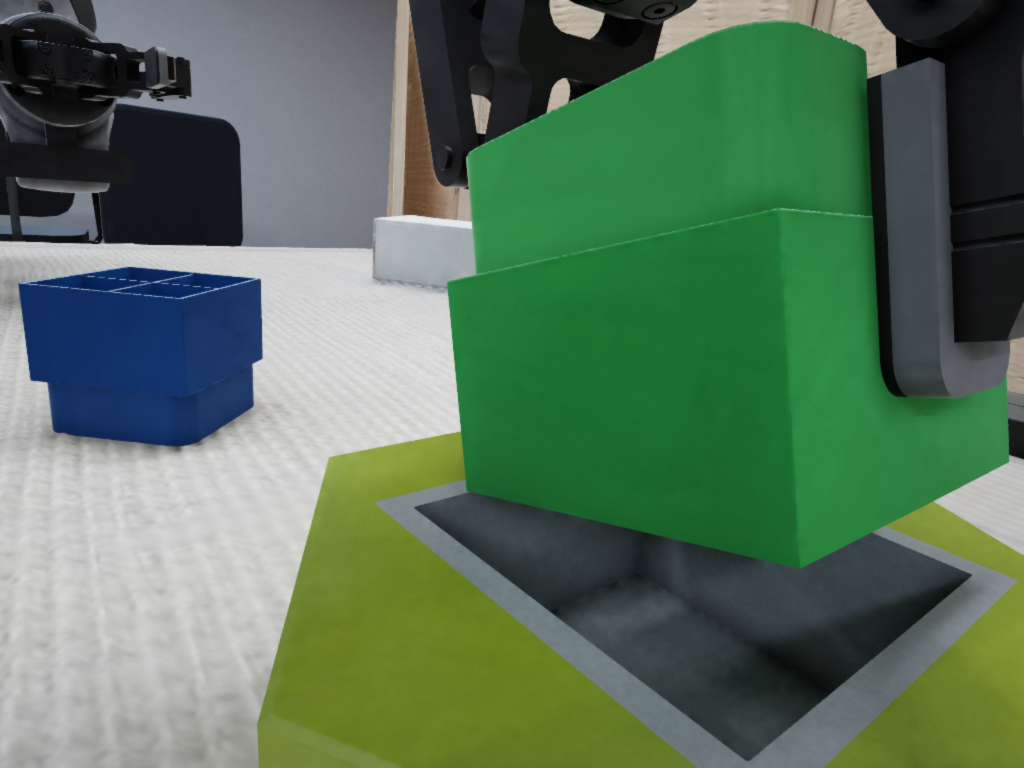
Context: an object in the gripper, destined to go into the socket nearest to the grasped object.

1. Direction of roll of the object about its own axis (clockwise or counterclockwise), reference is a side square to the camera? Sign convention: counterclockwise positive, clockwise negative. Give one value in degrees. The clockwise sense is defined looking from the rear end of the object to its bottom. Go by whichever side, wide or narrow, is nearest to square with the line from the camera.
-36
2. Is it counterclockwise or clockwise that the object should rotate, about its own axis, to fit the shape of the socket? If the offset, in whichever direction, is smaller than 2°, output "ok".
ok
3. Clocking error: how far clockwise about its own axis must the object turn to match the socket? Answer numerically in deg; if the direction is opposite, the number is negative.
-1
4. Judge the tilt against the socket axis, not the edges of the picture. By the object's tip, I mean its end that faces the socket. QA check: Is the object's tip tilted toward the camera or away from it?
The tip is tilted 9° toward the camera.
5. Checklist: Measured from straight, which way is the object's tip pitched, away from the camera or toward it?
The tip is pitched 9° toward the camera.
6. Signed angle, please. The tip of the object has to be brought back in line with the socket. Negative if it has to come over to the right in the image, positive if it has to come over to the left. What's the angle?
13°
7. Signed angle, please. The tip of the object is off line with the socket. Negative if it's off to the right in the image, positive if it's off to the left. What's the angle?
-13°
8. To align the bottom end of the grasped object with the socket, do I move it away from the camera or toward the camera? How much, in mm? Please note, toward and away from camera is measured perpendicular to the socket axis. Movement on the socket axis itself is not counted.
Toward, 6 mm
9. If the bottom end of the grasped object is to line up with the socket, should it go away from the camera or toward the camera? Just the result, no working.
Toward
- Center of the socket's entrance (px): [683, 539]
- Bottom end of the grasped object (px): [723, 476]
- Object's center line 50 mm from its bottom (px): [704, 174]
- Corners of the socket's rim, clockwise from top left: [412, 507], [656, 442], [973, 574], [747, 763]
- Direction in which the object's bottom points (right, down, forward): [0.08, 0.99, 0.07]
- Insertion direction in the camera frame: [-0.08, 0.96, 0.28]
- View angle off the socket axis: 63°
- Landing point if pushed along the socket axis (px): [713, 531]
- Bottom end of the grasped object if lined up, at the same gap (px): [692, 483]
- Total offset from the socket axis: 7 mm
